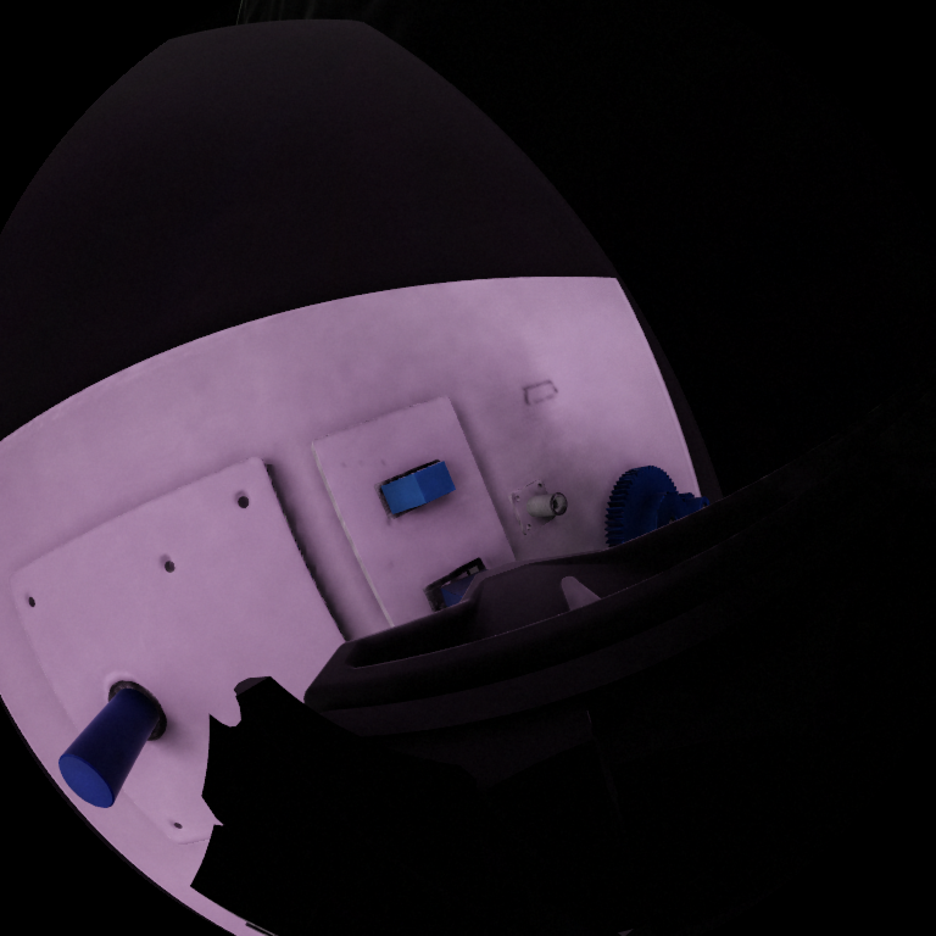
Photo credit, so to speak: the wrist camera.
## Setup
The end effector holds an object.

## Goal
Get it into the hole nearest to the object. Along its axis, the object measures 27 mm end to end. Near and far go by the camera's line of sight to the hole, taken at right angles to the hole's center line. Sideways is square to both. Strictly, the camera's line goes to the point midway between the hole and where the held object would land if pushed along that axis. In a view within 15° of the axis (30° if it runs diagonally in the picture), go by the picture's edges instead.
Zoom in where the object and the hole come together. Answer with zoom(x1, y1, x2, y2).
zoom(400, 510, 530, 640)
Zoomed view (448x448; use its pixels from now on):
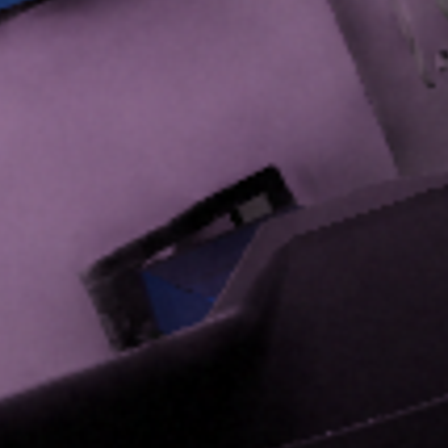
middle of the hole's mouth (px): (210, 279)
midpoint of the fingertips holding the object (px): (359, 275)
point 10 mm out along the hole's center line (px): (259, 296)
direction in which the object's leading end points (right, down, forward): [-0.49, 0.14, 0.86]
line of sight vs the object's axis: 30.8 degrees
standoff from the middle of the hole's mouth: 3.0 mm
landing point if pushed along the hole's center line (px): (213, 274)
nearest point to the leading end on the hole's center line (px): (224, 284)
